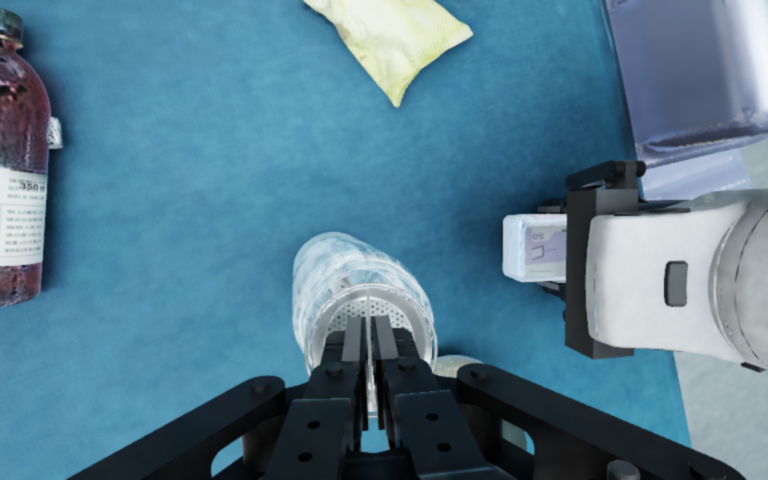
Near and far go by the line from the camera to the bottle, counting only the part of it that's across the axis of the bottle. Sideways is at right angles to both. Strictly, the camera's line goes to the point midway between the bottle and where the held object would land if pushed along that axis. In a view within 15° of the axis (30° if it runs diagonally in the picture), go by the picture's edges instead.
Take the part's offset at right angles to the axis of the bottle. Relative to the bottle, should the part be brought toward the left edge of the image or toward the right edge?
It should be brought toward the right edge.

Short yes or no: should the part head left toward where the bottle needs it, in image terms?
No

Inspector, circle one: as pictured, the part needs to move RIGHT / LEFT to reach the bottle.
Right

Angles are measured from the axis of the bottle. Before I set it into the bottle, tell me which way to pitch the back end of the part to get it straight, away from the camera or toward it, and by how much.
Away from the camera by 9.8°
